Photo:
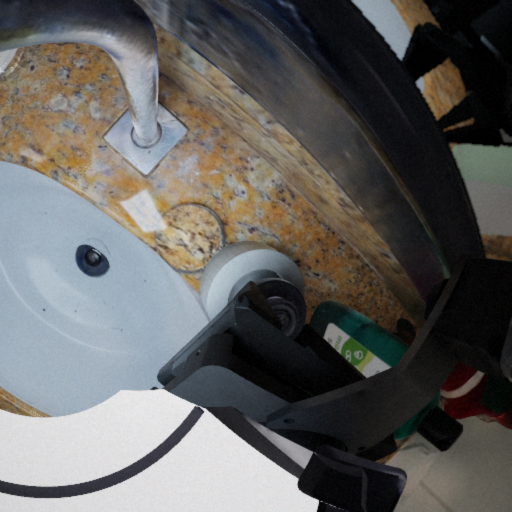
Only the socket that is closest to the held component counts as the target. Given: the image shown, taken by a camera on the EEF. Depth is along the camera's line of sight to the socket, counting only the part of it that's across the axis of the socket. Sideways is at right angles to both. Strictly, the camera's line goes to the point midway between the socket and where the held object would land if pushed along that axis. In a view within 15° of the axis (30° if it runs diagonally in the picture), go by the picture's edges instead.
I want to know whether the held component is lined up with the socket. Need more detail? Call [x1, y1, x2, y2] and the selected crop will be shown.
[170, 260, 320, 410]
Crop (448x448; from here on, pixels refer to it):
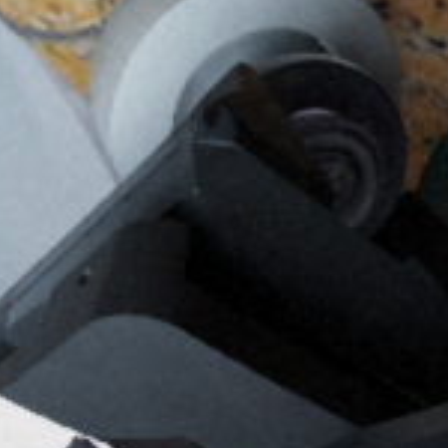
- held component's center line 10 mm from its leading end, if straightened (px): [320, 179]
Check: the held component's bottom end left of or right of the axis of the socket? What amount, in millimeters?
0 mm
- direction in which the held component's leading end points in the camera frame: [-0.26, -0.03, 0.97]
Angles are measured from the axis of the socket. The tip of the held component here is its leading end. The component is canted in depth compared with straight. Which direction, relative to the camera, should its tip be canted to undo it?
Toward the camera
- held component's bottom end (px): [302, 159]
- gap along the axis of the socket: 23 mm
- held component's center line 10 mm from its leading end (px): [316, 170]
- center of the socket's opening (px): [267, 121]
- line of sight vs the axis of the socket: 32°
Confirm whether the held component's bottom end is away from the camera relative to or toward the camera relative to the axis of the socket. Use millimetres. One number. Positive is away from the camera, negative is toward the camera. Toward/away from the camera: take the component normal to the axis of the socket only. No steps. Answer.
0
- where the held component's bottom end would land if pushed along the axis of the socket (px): [266, 121]
